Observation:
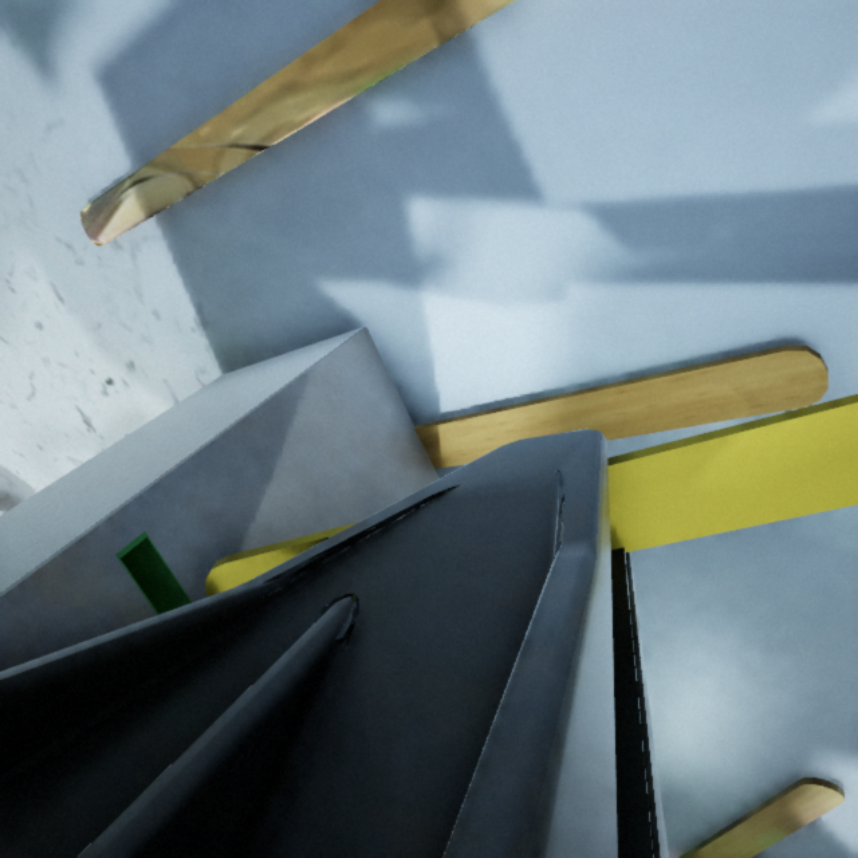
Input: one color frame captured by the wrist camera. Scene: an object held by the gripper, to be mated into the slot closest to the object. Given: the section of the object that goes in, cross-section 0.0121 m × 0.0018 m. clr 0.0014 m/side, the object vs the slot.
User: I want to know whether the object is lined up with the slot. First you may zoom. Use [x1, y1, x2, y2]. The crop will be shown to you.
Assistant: [90, 480, 300, 690]
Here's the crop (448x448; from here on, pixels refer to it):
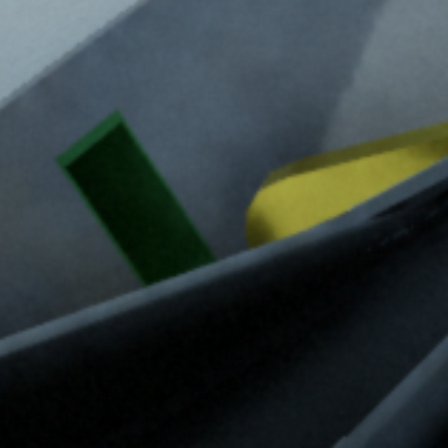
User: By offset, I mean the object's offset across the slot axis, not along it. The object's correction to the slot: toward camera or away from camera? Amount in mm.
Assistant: Toward camera, 5.2 mm.
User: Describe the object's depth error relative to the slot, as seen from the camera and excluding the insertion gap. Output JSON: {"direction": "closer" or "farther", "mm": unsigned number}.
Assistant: {"direction": "farther", "mm": 5.2}
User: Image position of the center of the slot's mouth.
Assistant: [157, 237]
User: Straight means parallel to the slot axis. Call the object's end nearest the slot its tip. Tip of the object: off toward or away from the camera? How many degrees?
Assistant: Toward, 22°
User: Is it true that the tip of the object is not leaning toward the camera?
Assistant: No
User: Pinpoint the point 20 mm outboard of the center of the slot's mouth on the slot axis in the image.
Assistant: [364, 226]
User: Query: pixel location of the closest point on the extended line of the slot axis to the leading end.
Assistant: [191, 235]
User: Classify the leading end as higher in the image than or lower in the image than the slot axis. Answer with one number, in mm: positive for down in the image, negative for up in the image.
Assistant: 1.6
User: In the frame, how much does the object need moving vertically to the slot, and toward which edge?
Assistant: 1.6 mm, toward the top edge
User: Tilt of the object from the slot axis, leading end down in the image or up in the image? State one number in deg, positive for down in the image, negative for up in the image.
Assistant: 9
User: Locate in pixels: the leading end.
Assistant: [261, 258]
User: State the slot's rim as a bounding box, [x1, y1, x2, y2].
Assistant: [65, 121, 241, 351]
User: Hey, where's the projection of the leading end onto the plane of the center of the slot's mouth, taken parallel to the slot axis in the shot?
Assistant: [226, 259]
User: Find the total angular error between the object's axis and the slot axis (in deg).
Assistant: 23 degrees
